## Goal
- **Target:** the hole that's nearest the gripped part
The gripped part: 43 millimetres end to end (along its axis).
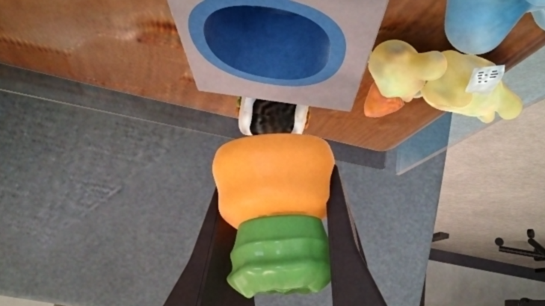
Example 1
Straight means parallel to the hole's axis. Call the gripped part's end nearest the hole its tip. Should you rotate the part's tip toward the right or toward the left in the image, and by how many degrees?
Toward the right, 12.2°

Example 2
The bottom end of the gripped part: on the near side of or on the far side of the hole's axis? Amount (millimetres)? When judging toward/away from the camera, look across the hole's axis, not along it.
Far side, 13.7 mm

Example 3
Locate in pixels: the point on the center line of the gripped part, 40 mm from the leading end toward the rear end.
(281, 284)

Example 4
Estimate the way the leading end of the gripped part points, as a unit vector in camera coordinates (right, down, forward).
[-0.06, -0.95, 0.31]

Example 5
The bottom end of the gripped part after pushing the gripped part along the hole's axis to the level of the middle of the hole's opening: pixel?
(286, 72)

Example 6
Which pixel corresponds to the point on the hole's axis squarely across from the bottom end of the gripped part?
(251, 133)
